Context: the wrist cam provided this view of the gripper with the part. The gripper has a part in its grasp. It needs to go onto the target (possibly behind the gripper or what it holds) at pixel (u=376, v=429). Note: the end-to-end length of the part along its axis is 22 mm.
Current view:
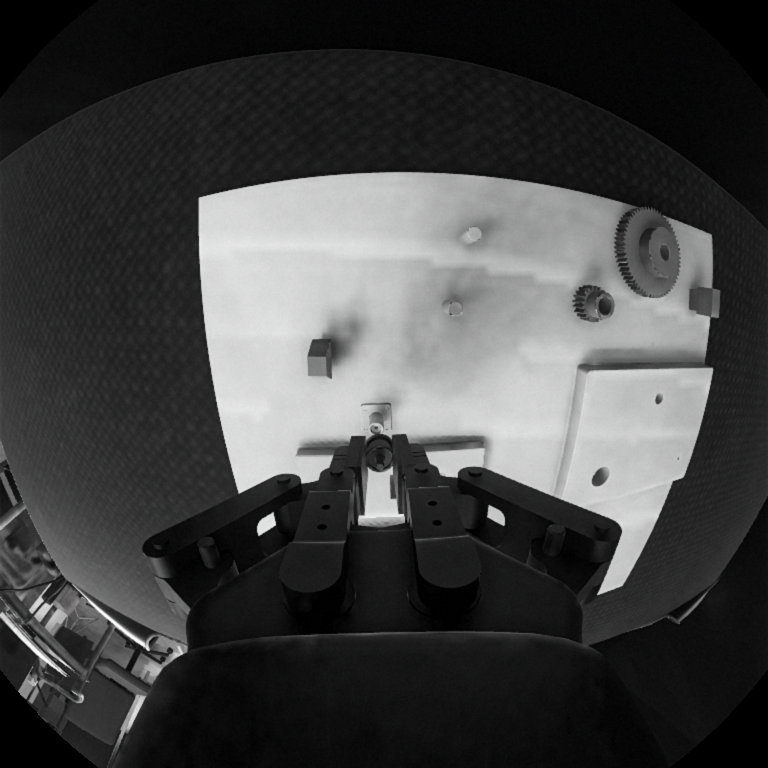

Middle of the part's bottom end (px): [379, 446]
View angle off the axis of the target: 25 degrees
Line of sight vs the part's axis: 24 degrees
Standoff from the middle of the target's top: 17 mm
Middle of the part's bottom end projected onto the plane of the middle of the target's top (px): [379, 432]
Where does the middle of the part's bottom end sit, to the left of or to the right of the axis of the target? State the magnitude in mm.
Right, 2 mm
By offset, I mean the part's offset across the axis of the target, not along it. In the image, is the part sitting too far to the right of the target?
Yes
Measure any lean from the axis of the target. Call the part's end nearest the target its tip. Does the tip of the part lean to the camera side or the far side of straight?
It leans to the far side, by 4°.
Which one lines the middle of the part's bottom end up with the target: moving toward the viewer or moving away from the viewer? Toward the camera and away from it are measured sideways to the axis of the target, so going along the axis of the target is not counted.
Toward
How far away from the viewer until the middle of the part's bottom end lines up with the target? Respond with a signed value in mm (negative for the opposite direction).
-2
